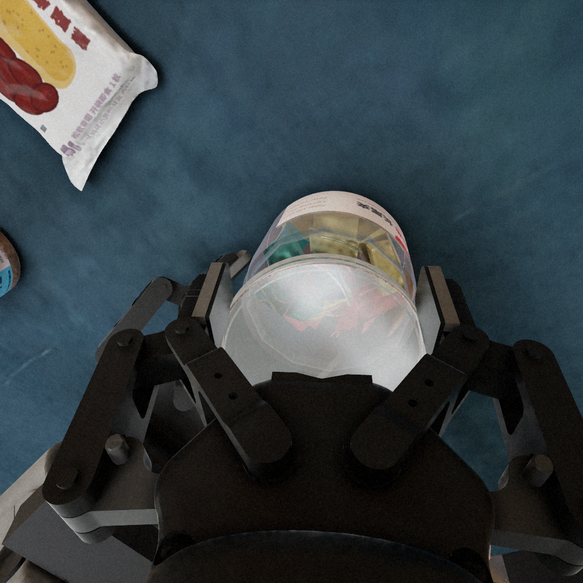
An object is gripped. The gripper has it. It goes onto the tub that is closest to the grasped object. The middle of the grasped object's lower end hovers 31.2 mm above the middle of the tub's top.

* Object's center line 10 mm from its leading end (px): [321, 360]
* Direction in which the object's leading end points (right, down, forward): [0.05, -0.38, 0.92]

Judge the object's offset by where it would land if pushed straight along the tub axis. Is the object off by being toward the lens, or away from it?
Away from the lens, 3.9 mm.
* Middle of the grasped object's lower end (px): [320, 349]
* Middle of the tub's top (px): [326, 308]

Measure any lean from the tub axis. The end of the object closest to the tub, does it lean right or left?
It leans left.

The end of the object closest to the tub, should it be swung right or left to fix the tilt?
It should be swung right.
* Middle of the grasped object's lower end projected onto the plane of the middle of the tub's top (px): [325, 314]

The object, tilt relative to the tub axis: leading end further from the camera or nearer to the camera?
Further

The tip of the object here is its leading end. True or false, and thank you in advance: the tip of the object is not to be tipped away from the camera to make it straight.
True
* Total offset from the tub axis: 3.9 mm
